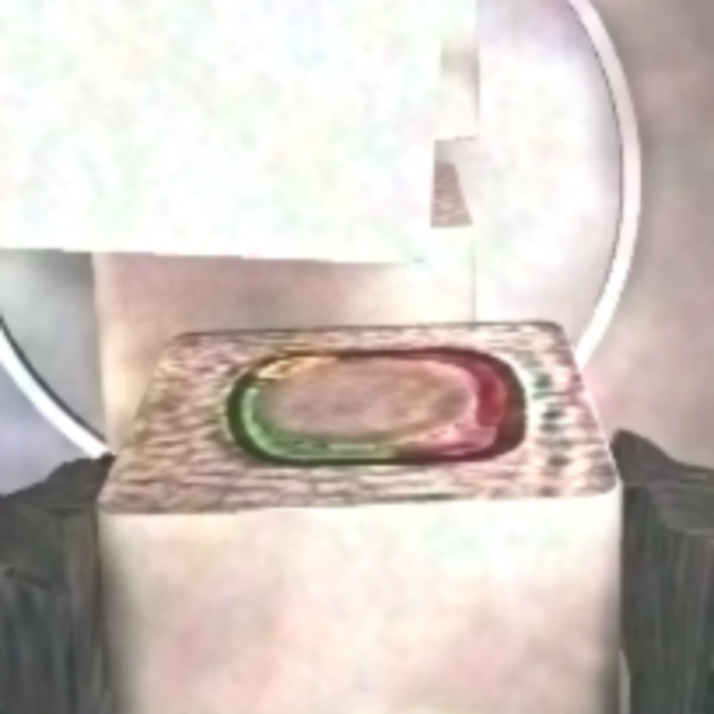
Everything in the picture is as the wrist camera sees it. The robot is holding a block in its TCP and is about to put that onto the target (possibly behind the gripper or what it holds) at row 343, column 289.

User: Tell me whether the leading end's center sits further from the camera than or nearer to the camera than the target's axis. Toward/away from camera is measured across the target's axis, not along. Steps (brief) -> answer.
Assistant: Leading end at (370, 427), target at (289, 343)
Gap along the axis ≈ 2.3 mm
Pushed straight on, it lands at (369, 419)
Its miss has a component of 75.4 px further from the camera
Scale that way ≈ 9.89 px/mm
Offset = 75.4 / 9.89 = 7.6 mm
Final answer: further

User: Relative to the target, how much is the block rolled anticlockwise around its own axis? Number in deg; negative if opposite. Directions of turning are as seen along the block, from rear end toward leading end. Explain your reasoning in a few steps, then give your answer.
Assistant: Across its leading end, its midline runs from (180, 433) to (560, 421)
Matched to the target, that would run from (180, 438) to (560, 417)
So it's rolled about 1° clockwise
Final answer: -1

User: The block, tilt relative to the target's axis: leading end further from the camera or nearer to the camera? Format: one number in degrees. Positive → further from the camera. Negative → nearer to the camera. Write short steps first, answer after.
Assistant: Leading end at (370, 427)
30 mm back along its center line: (370, 592)
If it were straight, that would be at (379, 568)
The difference has a component of 24.7 px further from the camera
At about 12.43 px/mm, that's 24.7 / 12.43 = 2.0 mm
Its rear end leans asin(2.0 / 30) = 4° that way, so its leading end points nearer to the camera
Final answer: -4

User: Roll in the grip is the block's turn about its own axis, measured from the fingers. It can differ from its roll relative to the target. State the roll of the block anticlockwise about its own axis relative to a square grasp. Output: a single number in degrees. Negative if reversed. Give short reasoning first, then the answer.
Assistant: Across its leading end, its midline runs from (180, 433) to (560, 421)
Square in the fingers, that would run from (180, 430) to (560, 425)
So it's rolled about 1° anticlockwise
Final answer: 1
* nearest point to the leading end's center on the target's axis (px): (288, 350)
